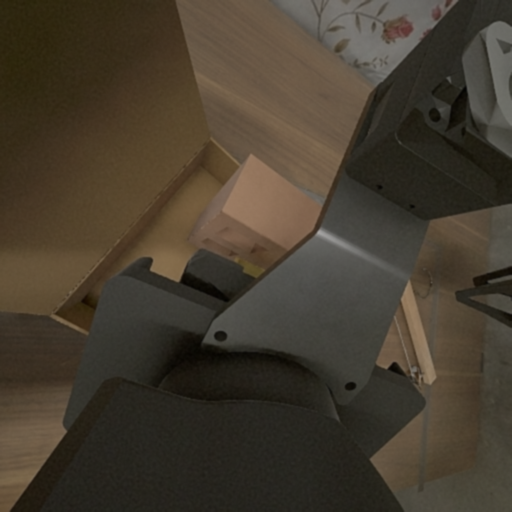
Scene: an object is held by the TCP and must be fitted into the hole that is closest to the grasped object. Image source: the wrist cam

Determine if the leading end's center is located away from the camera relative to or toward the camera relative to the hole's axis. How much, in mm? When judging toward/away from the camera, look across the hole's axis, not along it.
Can't tell exactly from this view: somewhere between 1.0 mm away and 13.0 mm away. I'd look again from closer, or from another side.
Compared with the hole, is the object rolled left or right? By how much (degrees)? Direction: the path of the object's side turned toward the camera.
left, 11°
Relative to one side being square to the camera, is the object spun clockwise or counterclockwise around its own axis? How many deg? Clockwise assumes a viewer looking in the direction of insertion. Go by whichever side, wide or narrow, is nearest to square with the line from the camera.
clockwise, 11°
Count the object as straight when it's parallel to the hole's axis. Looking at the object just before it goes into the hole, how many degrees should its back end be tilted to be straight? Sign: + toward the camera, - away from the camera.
+11°
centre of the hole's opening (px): [240, 241]
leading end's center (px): [255, 265]
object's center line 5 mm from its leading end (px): [253, 272]
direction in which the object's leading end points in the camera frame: [0.42, -0.91, 0.03]
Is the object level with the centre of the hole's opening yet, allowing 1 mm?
no
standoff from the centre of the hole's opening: 10.9 mm
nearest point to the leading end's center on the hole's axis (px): [234, 255]
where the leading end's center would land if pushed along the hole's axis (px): [261, 252]
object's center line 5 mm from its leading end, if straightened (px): [253, 272]
